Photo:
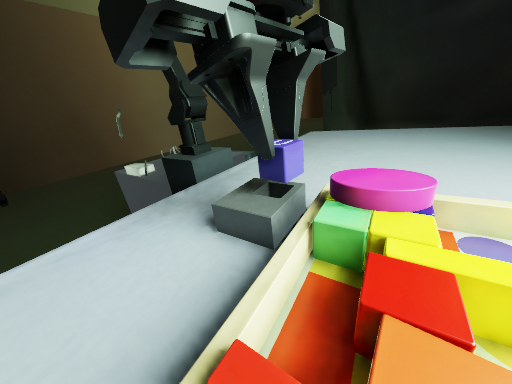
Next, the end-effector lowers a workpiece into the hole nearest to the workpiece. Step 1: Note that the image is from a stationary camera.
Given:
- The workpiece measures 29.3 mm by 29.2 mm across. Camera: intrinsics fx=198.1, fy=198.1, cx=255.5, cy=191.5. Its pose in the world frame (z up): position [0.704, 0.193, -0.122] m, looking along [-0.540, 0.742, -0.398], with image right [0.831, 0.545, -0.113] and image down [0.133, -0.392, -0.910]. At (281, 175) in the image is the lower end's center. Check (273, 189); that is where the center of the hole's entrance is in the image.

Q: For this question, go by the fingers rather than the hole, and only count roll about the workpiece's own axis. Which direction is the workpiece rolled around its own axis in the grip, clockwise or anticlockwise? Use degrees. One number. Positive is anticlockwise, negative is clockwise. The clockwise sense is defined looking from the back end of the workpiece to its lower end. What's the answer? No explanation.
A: -1
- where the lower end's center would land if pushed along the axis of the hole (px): (282, 189)
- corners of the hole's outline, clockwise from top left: (251, 193), (267, 182), (294, 185), (280, 198)

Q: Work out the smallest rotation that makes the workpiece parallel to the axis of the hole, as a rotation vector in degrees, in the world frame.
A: [0, 0, 0]

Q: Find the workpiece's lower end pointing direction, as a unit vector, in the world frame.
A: [0.00, 0.00, -1.00]
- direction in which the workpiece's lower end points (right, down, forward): [0.11, 0.91, 0.40]

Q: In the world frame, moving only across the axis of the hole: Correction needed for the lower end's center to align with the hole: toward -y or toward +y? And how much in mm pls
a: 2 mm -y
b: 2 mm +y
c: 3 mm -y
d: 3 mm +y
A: c

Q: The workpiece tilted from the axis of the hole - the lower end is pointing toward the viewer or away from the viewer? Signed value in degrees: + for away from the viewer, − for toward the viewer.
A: 0
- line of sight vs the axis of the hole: 67 degrees

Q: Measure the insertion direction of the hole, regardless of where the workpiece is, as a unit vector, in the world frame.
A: [0.00, 0.00, -1.00]

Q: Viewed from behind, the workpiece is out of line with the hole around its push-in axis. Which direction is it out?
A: Clockwise

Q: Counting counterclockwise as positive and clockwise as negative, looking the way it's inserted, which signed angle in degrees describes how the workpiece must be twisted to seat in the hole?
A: 9°

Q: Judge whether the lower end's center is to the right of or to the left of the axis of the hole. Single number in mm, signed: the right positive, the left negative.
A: +9

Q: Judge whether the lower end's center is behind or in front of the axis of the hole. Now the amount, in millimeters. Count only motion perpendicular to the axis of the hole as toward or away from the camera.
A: Hard to tell from this view: probably between 6 mm in front and 5 mm behind. I'd look again from closer, or from another side.

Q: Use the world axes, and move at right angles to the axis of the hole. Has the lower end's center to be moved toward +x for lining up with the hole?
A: no
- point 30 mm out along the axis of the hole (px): (270, 157)
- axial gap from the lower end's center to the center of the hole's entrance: 13 mm
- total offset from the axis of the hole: 9 mm
